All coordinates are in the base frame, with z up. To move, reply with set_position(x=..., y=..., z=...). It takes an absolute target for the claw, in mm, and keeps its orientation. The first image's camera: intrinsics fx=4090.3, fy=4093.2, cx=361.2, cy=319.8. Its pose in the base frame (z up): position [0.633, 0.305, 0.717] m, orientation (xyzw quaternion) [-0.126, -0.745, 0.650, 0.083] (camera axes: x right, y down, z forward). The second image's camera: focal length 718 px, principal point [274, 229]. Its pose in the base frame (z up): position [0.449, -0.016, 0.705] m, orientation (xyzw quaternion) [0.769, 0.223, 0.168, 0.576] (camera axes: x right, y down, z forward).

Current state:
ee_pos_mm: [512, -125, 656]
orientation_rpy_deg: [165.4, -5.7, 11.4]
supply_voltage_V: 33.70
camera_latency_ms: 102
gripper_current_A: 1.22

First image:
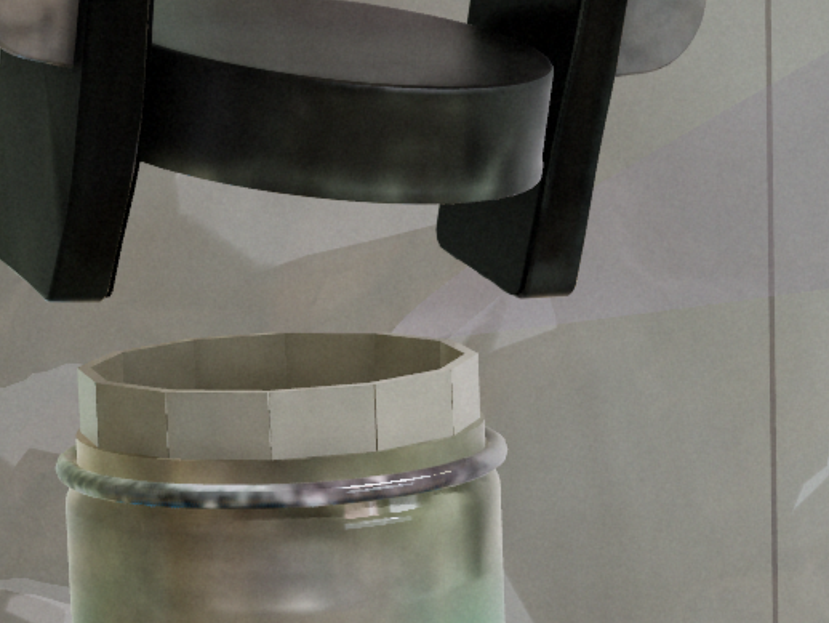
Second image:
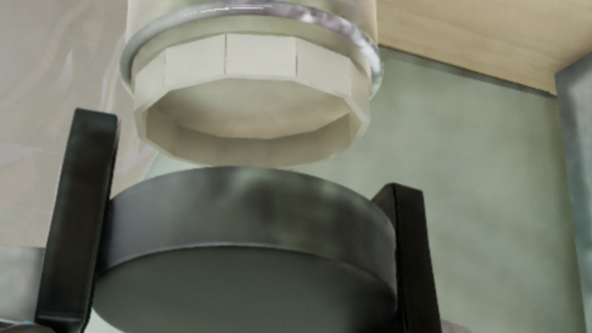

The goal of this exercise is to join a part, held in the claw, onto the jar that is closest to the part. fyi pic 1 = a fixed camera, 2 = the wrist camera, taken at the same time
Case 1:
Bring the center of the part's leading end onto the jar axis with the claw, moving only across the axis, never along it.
set_position(x=516, y=-130, z=656)

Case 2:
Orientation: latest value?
[165.4, -5.7, 11.4]
